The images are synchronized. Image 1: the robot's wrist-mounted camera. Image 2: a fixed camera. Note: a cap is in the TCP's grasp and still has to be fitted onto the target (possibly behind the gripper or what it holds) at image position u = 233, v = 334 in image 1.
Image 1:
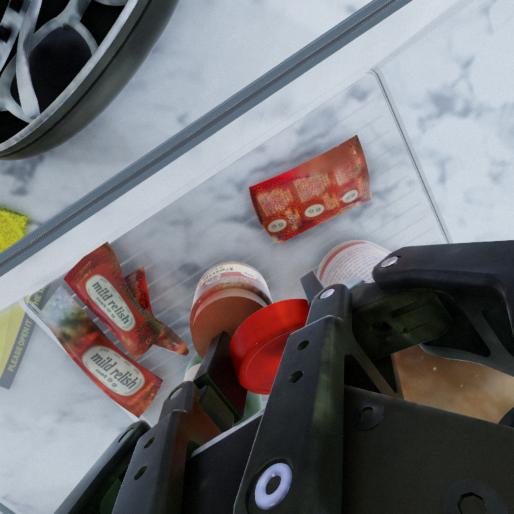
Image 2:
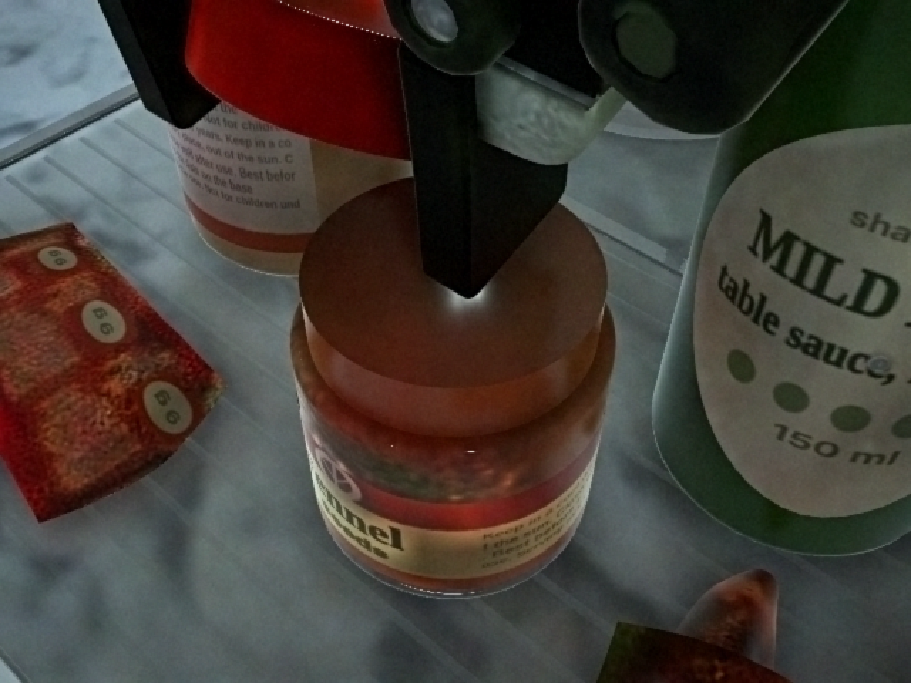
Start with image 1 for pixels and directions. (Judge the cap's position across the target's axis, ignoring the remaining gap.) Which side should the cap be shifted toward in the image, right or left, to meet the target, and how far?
Left, 20 mm
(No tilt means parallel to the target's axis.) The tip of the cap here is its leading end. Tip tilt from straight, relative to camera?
21° toward the camera.
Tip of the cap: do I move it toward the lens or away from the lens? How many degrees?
Away from the lens, 21°
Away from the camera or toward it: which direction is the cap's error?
Toward the camera.
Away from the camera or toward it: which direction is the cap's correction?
Away from the camera.
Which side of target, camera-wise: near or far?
Near.
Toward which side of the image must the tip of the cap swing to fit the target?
Right
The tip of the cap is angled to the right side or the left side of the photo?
It is angled to the left side.
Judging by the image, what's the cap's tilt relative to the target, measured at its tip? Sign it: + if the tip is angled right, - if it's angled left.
-9°
